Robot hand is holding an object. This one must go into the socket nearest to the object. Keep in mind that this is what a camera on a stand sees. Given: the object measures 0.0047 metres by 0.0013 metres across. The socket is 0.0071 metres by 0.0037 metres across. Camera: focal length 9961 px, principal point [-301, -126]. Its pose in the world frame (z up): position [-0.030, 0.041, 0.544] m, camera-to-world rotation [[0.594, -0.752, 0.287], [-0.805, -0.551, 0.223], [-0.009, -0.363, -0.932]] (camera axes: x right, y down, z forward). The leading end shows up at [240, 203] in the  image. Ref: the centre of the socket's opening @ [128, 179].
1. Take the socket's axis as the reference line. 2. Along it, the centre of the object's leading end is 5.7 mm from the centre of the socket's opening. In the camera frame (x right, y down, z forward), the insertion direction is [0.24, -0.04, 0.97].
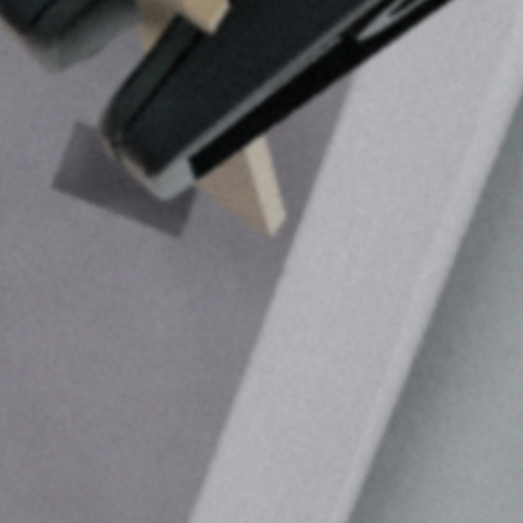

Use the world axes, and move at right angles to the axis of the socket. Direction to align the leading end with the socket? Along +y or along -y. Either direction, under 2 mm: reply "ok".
+y

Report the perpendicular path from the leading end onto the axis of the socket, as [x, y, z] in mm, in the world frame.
[-2.9, 6.2, -1.2]

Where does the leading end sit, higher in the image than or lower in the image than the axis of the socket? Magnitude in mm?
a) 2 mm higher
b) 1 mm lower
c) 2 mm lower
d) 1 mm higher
b

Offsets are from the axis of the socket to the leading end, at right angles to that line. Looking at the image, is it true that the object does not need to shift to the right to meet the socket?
Yes

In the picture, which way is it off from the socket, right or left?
right

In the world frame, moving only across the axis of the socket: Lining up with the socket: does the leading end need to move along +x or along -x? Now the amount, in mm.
3 mm -x

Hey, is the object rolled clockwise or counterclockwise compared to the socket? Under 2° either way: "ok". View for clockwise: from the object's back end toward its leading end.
clockwise

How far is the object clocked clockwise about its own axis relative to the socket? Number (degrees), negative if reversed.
13

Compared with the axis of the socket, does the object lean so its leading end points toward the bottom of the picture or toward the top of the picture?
down

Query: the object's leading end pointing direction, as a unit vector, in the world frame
[0.25, 0.09, -0.97]

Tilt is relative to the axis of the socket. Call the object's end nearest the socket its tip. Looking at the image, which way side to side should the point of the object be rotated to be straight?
Right

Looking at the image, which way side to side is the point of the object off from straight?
Left

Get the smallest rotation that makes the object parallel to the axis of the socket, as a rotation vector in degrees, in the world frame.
[-2, -13, -2]

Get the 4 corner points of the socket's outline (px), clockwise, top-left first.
[76, 119], [205, 170], [180, 238], [51, 187]

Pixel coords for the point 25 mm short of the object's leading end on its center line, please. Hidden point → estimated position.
[226, 159]

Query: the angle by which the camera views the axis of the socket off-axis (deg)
12

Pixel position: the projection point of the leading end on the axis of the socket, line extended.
[105, 186]

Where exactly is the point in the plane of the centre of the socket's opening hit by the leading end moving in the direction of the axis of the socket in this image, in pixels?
[261, 195]

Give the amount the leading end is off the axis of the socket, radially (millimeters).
7
